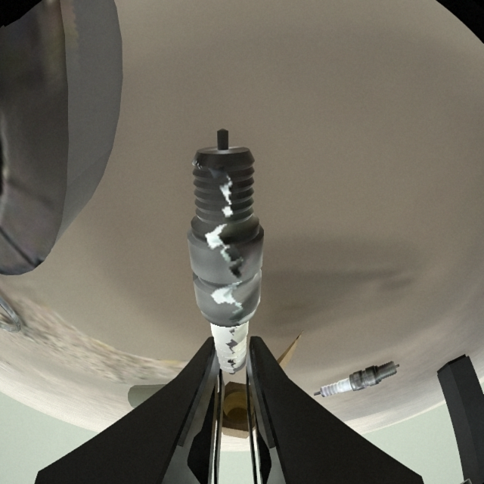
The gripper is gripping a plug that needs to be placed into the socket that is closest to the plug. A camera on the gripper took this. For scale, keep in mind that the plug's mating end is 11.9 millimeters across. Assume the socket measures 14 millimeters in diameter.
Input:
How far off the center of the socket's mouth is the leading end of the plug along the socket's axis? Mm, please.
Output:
Hard to tell from nearly end-on: probably 6 to 18 mm. A side view would help.

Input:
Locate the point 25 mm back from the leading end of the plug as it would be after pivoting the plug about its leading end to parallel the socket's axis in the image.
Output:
(230, 346)

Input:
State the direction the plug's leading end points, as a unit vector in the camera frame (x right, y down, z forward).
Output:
[0.00, 0.86, 0.51]

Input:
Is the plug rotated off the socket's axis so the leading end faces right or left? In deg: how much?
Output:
1 degree right

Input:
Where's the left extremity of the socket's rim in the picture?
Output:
(222, 405)

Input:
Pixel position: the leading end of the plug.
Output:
(232, 371)

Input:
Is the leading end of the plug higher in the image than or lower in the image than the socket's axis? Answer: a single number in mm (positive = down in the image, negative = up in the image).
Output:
-11.9

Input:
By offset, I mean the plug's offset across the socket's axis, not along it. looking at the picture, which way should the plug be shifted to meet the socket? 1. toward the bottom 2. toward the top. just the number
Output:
1

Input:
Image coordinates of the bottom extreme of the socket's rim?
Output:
(238, 420)

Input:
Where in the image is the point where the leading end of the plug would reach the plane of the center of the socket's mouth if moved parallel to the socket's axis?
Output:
(232, 382)

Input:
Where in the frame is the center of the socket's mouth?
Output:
(238, 406)

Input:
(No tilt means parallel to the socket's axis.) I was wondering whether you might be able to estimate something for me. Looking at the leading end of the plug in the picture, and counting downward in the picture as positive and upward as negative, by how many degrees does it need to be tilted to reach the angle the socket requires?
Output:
-9°

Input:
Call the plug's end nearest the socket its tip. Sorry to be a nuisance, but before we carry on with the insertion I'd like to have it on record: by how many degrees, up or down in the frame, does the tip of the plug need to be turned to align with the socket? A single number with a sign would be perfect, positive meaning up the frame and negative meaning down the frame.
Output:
+9°

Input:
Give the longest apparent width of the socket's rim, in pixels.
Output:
32

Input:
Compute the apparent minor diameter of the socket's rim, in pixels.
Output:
29
